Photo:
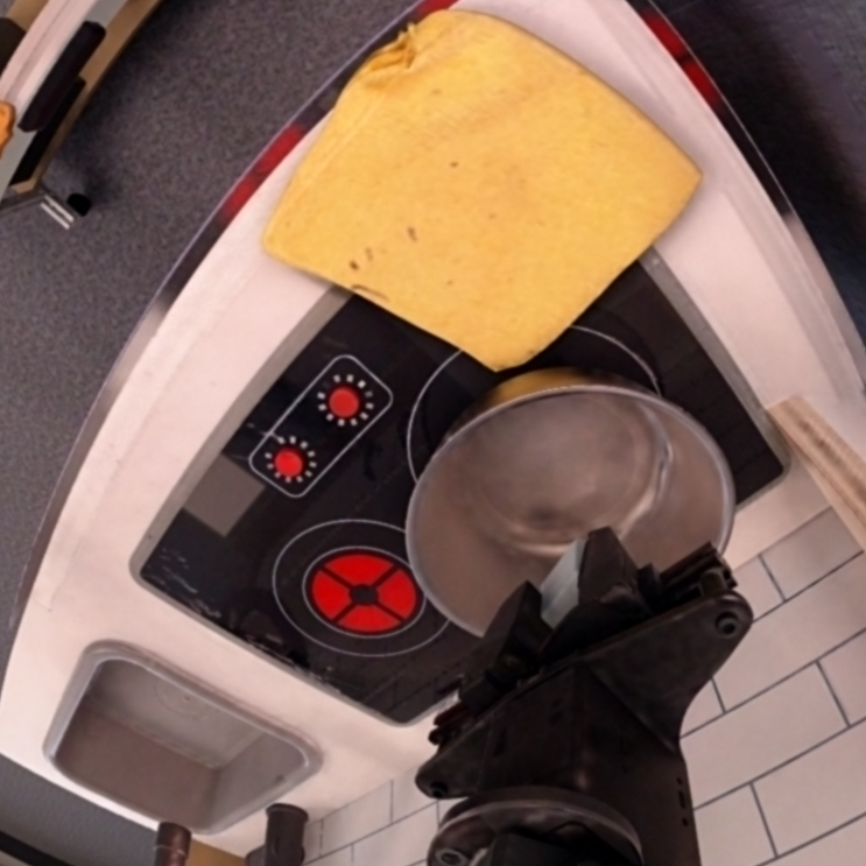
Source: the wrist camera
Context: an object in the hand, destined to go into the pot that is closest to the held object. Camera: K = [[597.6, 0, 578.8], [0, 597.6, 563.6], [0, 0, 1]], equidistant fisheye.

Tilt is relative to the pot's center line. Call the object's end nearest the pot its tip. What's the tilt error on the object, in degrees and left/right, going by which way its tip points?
7° right
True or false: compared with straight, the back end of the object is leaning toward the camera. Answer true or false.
true
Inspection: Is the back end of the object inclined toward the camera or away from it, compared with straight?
The back end is inclined 15° toward the camera.
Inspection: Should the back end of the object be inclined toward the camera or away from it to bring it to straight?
The back end should be inclined 15° away from the camera.
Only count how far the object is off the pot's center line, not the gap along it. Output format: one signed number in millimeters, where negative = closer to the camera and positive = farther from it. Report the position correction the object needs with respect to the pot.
-9.8
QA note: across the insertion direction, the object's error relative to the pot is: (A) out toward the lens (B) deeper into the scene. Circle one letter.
B
